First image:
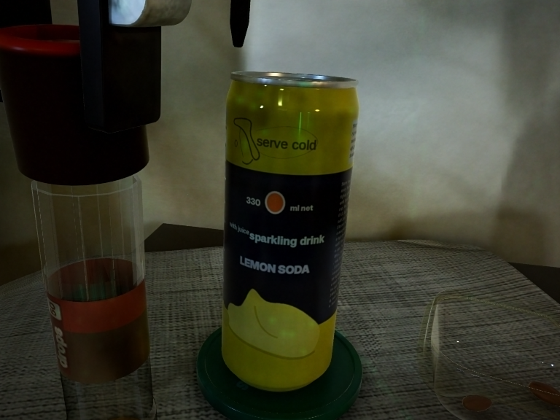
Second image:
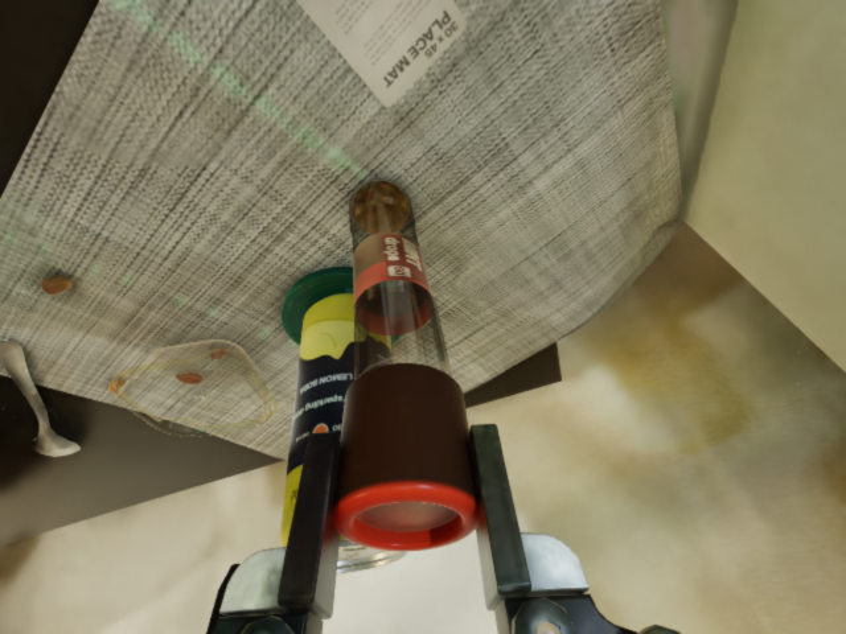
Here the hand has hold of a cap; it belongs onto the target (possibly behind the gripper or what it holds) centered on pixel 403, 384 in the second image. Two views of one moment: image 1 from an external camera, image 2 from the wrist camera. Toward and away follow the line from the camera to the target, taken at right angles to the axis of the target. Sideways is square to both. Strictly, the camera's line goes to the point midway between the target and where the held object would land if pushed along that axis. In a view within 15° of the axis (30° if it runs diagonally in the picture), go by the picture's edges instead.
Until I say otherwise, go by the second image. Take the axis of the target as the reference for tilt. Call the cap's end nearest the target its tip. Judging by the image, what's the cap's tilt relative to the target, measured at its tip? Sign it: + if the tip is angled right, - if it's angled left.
5.5°
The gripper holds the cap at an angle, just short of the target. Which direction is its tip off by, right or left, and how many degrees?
Right, 5.5 degrees
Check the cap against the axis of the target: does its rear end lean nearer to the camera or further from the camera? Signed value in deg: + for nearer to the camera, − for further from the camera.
7.2
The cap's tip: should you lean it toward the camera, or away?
toward
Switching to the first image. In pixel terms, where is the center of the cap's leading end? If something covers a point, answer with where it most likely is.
(86, 160)
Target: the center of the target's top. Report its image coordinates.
(88, 181)
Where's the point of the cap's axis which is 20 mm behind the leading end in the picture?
(79, 97)
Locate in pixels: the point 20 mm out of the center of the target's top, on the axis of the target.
(83, 118)
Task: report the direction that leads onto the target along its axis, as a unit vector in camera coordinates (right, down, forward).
[-0.06, 0.94, 0.33]
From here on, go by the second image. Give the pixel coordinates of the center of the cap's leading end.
(405, 402)
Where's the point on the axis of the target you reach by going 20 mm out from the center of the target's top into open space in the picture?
(410, 440)
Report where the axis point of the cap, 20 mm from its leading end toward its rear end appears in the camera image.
(404, 460)
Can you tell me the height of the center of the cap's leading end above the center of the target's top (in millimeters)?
7.1 mm
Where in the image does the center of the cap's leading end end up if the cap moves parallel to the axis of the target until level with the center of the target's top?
(402, 384)
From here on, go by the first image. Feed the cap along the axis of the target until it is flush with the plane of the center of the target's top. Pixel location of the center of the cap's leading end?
(88, 181)
